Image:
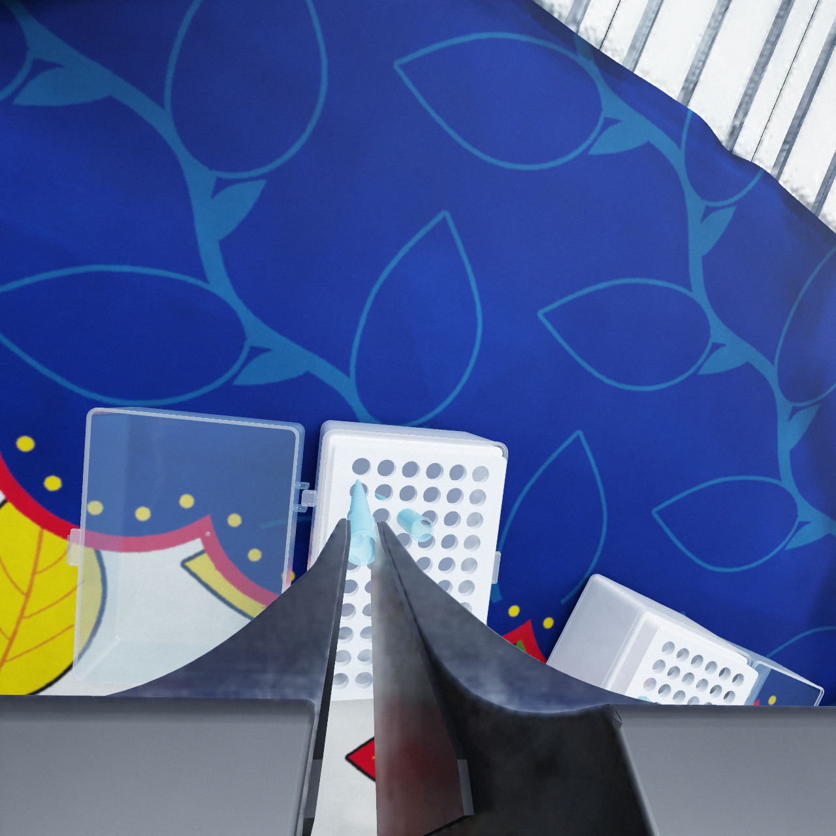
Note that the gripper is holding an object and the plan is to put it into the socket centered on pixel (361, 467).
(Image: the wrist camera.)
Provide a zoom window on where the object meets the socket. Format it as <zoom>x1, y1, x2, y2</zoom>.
<zoom>310, 410, 410, 510</zoom>
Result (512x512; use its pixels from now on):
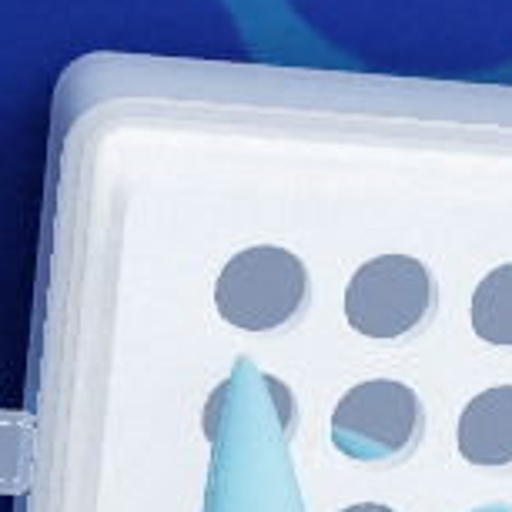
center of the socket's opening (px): (262,294)
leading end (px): (244,362)
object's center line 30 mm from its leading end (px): (251,472)
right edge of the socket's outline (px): (311,291)
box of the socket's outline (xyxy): [214, 246, 311, 341]
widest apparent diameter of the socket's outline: 97 px
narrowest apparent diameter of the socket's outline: 93 px
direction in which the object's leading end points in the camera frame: [-0.14, -0.12, 0.98]
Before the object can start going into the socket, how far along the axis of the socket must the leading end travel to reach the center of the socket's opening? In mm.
Can't tell exactly when looking along the axis: roughly 0 to 5 mm. A look from the side would settle it.
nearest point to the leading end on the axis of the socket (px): (265,298)
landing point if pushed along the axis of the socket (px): (241,357)
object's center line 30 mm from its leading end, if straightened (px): (295,464)
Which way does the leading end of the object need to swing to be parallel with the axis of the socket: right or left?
left
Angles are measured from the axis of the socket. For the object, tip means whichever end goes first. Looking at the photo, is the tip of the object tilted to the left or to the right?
To the right.
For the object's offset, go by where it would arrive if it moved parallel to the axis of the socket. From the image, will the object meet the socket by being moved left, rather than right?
No
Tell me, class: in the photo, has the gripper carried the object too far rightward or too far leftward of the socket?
It has carried it too far leftward.
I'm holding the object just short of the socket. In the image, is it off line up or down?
down
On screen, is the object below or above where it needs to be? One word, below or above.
below
